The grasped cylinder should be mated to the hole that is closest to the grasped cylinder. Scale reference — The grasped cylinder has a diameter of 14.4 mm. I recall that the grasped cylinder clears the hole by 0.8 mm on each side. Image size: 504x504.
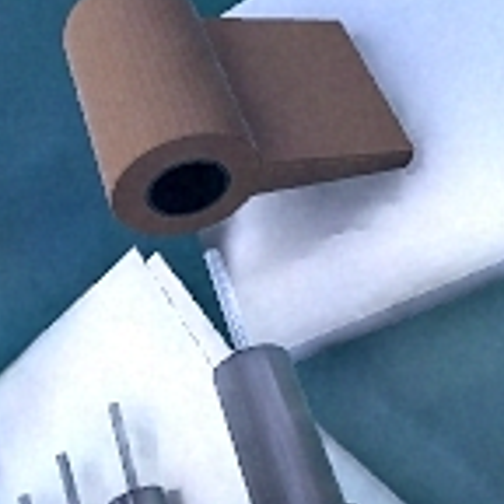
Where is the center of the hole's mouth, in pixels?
(188, 189)
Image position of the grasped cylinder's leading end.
(211, 252)
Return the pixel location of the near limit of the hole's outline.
(180, 165)
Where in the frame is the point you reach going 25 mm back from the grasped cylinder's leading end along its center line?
(247, 357)
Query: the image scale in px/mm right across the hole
4.8
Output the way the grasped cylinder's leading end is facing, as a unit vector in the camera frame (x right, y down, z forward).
[-0.32, -0.79, 0.52]
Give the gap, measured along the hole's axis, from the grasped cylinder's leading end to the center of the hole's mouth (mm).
15.2
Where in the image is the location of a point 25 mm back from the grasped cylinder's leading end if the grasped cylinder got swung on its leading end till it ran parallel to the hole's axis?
(251, 361)
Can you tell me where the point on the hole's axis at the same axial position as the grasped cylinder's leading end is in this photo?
(209, 247)
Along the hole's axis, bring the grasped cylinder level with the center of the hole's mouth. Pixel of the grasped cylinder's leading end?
(190, 195)
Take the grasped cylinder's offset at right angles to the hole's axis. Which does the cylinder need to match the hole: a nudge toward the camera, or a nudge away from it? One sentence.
It needs a nudge toward the camera.
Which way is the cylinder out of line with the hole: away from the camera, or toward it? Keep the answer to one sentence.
It is out of line away from the camera.
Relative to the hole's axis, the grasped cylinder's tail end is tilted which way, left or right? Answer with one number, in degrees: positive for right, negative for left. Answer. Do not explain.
-1
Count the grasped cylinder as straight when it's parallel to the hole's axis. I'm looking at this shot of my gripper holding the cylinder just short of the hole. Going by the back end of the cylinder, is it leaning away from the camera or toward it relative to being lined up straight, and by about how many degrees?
Toward the camera, 5°
